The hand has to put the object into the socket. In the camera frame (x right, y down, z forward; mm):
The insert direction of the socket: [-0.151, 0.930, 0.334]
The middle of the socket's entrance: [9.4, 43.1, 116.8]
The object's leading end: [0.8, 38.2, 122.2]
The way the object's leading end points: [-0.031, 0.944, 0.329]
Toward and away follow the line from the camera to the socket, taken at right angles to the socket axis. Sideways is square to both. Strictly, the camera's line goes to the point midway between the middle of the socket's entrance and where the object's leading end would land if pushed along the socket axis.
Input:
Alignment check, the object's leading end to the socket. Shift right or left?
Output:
right
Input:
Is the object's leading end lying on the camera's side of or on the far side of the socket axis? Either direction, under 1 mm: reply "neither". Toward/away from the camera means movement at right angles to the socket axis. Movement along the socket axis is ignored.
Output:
far side
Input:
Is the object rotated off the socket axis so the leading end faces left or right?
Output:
right
